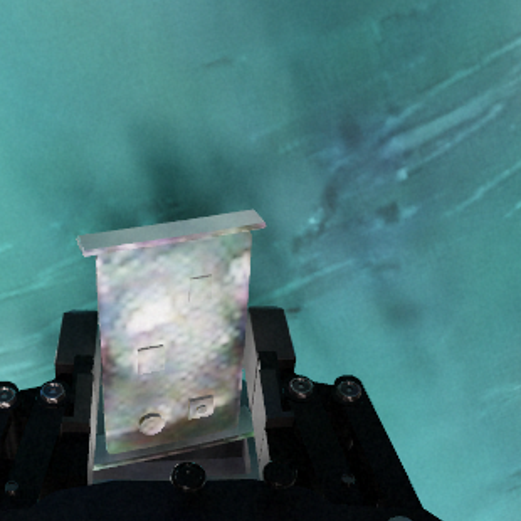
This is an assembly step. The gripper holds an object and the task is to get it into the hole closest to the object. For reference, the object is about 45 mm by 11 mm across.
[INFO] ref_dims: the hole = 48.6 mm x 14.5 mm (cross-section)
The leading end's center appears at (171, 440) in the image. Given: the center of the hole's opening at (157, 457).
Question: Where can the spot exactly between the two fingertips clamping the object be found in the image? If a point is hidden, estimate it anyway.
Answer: (172, 333)

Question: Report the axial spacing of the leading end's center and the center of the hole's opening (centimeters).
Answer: 0.9

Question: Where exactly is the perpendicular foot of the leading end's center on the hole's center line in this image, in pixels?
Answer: (156, 434)

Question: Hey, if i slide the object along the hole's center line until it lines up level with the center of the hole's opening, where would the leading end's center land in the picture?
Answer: (171, 463)

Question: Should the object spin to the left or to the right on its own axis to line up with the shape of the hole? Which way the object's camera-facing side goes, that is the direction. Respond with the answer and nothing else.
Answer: Left

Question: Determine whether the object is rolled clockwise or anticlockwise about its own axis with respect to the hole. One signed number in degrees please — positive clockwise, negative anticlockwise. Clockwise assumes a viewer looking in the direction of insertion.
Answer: -15

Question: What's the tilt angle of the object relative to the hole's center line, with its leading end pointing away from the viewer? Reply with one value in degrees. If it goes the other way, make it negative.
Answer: -4

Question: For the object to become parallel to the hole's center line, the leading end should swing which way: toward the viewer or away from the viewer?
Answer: Away

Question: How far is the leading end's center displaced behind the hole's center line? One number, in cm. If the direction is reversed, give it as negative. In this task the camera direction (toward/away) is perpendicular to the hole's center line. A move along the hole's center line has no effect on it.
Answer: -0.2

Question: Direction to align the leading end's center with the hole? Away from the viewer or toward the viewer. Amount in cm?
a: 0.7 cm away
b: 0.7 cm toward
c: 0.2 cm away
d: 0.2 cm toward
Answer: c

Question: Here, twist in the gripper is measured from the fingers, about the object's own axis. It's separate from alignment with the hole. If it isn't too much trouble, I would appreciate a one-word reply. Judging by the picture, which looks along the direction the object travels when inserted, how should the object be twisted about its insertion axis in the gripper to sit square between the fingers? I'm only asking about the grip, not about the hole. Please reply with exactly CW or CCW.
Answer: CW

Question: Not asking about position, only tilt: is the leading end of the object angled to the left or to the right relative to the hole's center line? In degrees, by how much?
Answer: 1° left

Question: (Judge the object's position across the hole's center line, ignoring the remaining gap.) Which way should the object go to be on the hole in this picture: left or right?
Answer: left

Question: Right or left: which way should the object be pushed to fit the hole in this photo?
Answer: It should be pushed to the left.
